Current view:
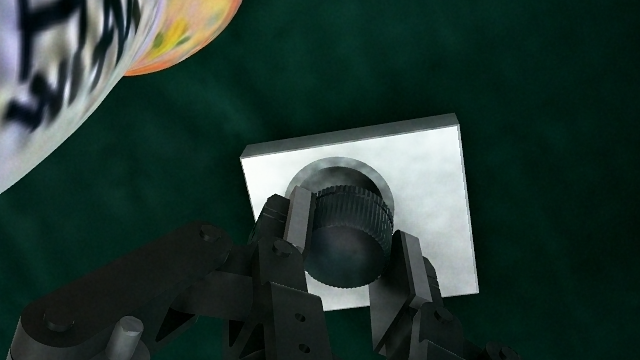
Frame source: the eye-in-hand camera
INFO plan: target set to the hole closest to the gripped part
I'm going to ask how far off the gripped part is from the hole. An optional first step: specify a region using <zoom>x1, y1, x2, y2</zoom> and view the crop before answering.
<zoom>270, 90, 500, 320</zoom>
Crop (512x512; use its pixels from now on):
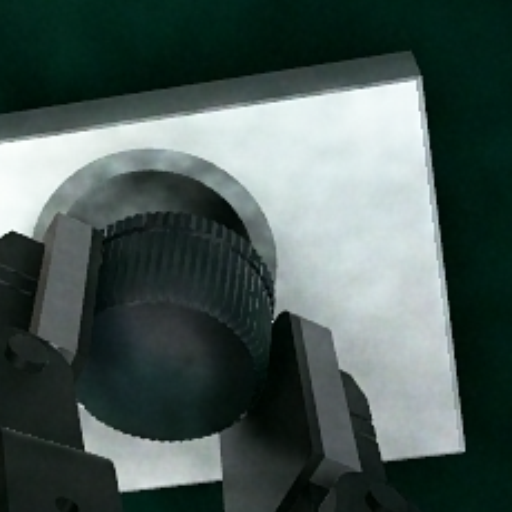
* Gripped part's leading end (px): (172, 292)
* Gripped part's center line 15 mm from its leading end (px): (161, 363)

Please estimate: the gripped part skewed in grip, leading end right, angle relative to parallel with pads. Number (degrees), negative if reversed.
0.0
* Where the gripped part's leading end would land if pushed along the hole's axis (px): (174, 265)
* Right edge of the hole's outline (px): (253, 277)
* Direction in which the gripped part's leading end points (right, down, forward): [0.13, -0.60, 0.79]

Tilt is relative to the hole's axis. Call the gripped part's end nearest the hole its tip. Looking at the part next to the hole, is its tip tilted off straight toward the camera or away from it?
Its tip is tilted off toward the camera.
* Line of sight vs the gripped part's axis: 41.1 degrees
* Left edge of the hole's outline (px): (52, 253)
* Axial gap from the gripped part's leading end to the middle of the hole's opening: 9.7 mm
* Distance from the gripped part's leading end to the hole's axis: 3.4 mm
